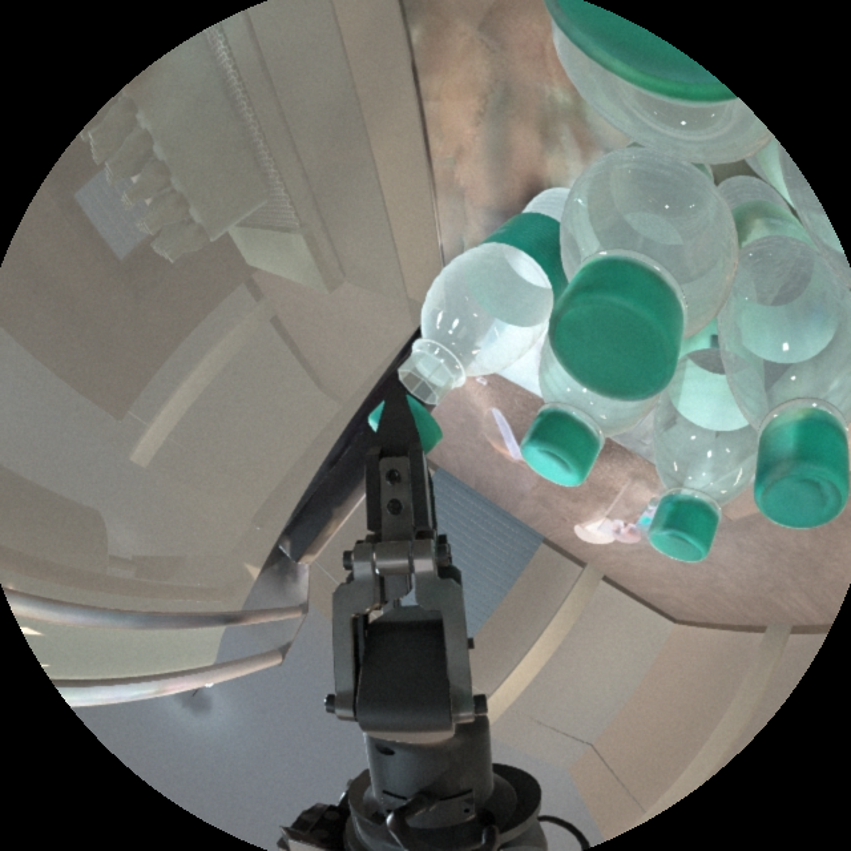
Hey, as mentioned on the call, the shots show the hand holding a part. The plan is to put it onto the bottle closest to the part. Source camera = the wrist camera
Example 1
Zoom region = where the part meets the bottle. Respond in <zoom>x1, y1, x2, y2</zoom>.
<zoom>370, 350, 510, 490</zoom>
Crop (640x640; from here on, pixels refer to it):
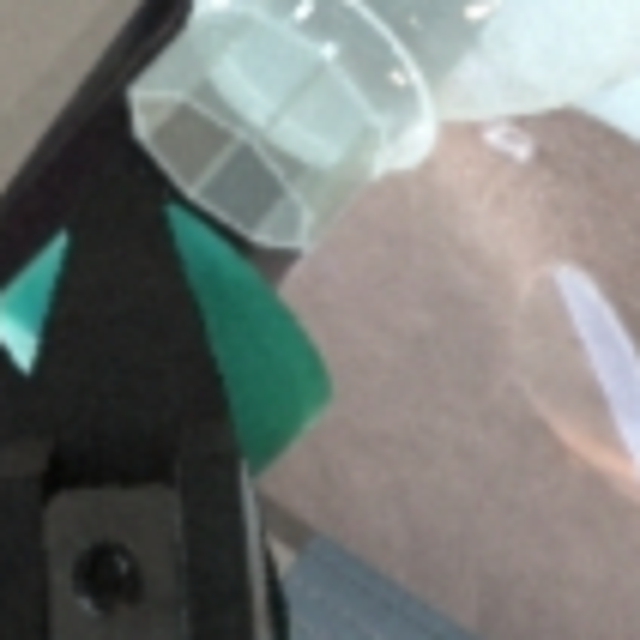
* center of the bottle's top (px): [219, 171]
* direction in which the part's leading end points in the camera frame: [0.67, -0.69, 0.27]
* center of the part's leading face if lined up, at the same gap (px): [149, 252]
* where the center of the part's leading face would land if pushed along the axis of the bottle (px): [289, 213]

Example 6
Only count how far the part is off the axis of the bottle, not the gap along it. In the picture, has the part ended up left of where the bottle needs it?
No

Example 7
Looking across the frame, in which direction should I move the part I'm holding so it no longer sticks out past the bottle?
To the left.

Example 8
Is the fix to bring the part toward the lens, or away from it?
Away from the lens, 3.7 mm.

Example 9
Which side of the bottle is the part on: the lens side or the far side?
the lens side
